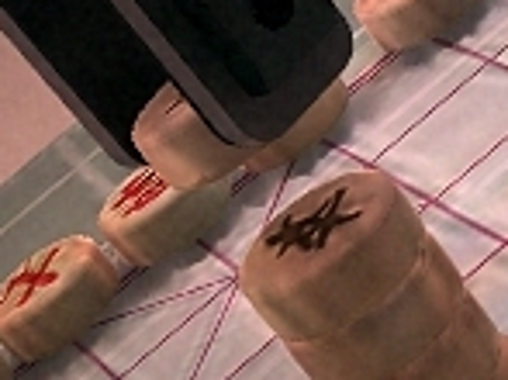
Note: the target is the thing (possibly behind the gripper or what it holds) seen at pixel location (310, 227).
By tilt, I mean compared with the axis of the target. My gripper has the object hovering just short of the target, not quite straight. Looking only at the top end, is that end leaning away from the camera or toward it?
Away from the camera.
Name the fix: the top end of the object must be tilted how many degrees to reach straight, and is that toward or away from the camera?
5 degrees toward the camera
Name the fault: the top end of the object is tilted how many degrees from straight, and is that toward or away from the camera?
5 degrees away from the camera
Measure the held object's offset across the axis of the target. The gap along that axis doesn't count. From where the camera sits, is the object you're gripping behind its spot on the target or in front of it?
Behind
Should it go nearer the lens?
Yes
